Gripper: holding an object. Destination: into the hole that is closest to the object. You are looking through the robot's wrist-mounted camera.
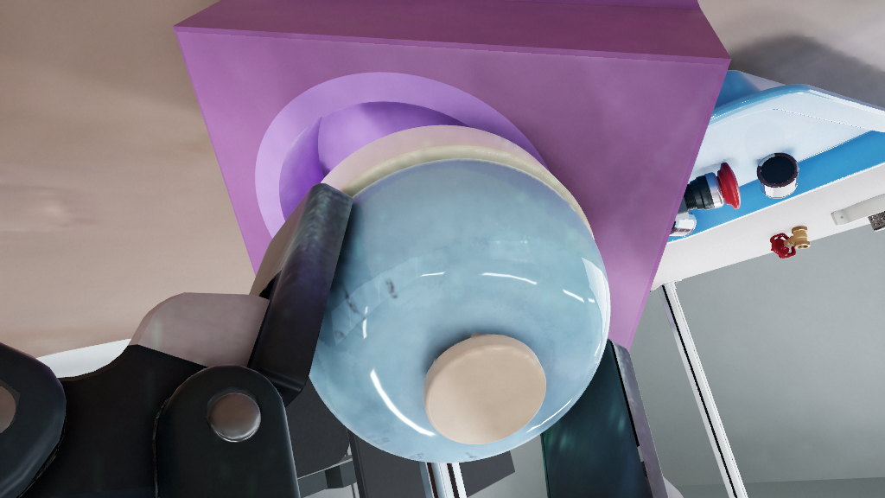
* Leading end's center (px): (437, 268)
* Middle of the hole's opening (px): (403, 225)
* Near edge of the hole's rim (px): (439, 112)
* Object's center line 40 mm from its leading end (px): (479, 377)
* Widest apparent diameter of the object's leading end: 287 px
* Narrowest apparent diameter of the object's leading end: 252 px
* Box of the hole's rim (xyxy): [279, 102, 534, 315]
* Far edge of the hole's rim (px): (377, 306)
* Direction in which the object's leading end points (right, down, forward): [-0.18, -0.42, 0.89]
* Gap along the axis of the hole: 15 mm
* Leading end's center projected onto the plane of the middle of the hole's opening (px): (449, 228)

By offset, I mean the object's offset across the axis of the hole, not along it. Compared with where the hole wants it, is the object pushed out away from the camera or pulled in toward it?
Pulled in

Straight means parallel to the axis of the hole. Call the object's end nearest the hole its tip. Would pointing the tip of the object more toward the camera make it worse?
No

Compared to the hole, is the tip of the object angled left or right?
Left.
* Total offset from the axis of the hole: 12 mm
